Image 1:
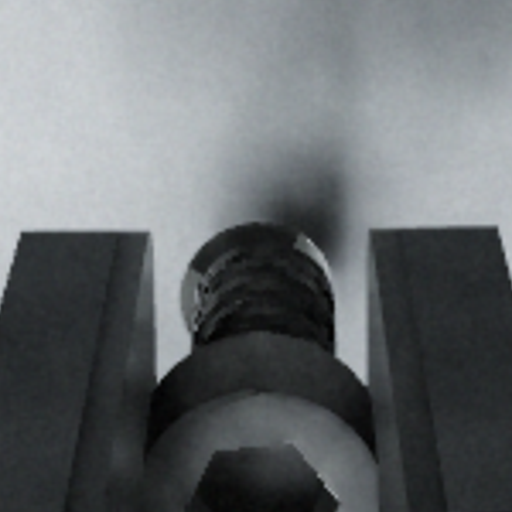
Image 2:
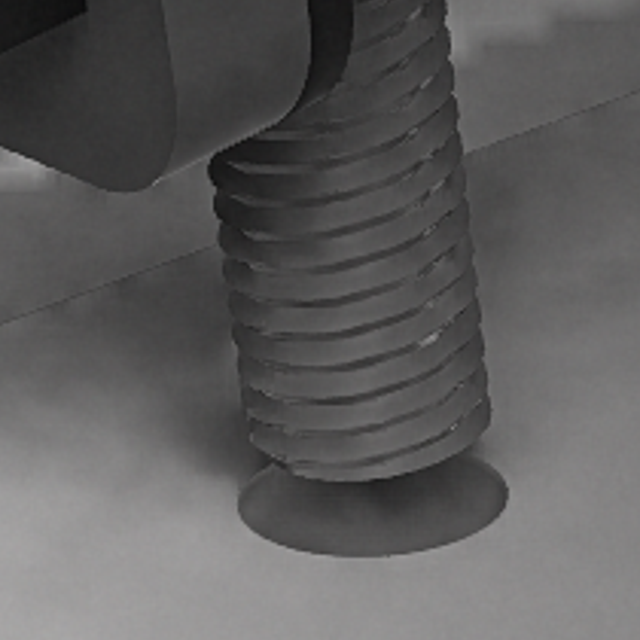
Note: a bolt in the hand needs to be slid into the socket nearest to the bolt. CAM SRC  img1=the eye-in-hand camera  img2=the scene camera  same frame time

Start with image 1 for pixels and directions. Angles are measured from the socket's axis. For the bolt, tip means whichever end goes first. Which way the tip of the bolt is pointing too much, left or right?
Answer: It points too much to the right.
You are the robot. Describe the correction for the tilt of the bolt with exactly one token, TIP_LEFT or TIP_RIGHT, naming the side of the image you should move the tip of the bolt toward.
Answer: TIP_LEFT
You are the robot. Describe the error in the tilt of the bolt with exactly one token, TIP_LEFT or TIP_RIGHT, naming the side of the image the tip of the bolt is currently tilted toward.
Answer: TIP_RIGHT
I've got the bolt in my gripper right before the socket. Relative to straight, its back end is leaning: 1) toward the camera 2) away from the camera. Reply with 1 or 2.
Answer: 1
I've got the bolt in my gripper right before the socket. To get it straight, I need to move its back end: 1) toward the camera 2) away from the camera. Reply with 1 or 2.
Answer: 2
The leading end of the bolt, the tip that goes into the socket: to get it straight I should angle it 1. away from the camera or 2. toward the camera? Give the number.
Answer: 2
